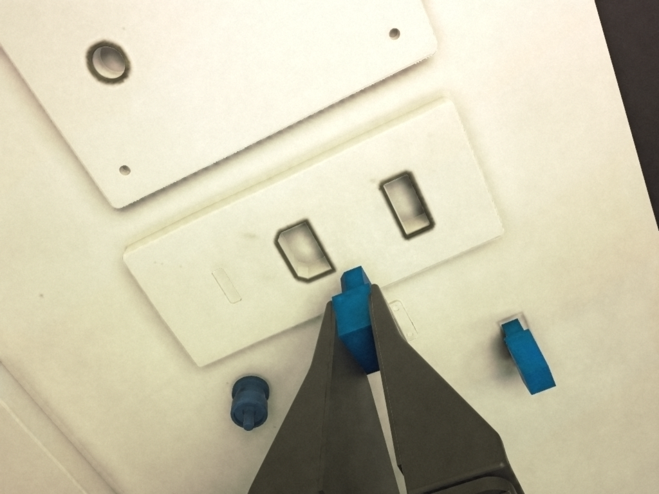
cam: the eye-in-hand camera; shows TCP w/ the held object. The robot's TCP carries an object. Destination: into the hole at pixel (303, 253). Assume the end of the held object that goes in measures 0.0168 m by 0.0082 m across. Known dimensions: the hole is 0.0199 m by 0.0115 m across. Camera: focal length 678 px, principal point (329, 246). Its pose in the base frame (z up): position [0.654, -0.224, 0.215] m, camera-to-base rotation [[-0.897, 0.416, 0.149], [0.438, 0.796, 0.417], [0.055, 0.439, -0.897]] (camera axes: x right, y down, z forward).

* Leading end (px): (359, 286)
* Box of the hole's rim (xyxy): [278, 223, 331, 279]
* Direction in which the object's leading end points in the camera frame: [-0.09, -0.67, 0.74]
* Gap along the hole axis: 12.0 mm
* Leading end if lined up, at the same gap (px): (304, 270)
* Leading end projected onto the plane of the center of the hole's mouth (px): (355, 268)
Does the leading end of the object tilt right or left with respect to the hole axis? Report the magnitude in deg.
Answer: 0°
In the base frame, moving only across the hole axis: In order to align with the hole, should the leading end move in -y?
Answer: Yes
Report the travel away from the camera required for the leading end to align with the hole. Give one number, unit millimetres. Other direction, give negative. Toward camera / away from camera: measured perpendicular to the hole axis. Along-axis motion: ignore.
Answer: -8.1
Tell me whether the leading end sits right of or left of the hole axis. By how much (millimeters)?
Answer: Right, 16.7 mm
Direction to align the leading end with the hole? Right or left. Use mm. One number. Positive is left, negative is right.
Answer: 16.7
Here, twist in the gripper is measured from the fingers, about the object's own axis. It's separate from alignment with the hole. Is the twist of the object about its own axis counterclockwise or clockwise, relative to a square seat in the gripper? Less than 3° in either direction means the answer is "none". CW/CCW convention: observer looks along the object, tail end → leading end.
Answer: none
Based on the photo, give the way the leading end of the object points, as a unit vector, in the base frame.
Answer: [-0.09, -0.27, -0.96]
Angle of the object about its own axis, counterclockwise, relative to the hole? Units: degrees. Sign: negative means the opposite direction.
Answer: -1
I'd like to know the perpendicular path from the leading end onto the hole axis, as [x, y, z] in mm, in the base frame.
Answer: [12.9, -13.2, 0.0]
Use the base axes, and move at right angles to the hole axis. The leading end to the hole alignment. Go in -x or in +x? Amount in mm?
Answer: +x, 12.9 mm
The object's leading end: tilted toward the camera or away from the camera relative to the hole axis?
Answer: Toward
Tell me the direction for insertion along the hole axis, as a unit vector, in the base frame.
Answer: [0.00, 0.00, -1.00]
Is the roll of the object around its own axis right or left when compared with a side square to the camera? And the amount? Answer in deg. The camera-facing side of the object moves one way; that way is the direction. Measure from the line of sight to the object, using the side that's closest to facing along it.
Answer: Left, 15°
